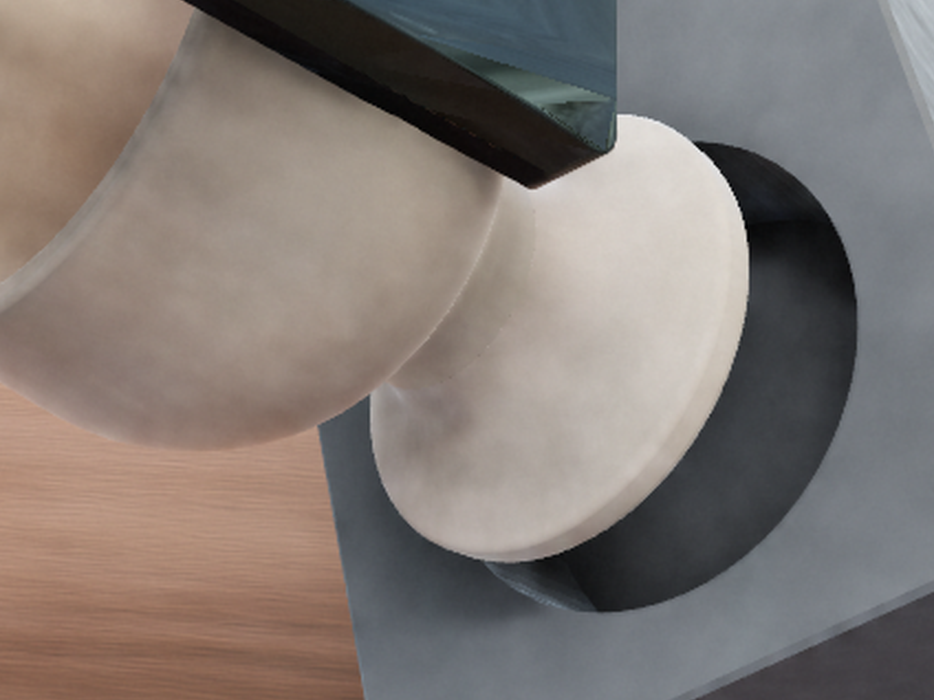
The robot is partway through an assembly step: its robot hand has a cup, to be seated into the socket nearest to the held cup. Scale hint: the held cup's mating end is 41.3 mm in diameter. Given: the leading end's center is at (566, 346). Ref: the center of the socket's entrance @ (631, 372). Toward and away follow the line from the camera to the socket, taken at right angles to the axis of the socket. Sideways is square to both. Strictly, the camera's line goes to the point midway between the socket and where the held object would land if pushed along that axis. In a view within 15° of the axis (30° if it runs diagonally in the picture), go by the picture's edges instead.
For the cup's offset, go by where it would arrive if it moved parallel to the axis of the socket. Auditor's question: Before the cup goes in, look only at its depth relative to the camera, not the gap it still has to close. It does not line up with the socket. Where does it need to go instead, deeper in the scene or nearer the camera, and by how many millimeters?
Nearer the camera, 2 mm

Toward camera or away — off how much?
2 mm away from the camera.

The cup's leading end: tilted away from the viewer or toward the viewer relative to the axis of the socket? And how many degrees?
8 degrees toward

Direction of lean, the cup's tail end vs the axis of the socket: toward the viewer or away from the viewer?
Away

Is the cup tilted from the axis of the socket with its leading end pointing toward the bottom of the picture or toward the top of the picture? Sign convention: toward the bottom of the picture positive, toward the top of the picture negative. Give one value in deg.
0

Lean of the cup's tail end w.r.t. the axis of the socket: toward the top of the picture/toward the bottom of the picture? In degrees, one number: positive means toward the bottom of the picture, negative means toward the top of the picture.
0

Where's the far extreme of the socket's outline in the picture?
(477, 283)

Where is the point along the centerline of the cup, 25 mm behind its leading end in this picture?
(361, 228)

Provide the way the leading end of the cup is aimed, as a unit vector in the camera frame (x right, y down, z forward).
[0.71, 0.33, 0.62]

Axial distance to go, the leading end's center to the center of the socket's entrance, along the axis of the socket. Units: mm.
7 mm

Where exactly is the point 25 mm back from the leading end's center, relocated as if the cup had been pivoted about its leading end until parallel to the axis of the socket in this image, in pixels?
(385, 242)

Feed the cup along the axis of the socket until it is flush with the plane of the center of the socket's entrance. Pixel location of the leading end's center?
(608, 371)
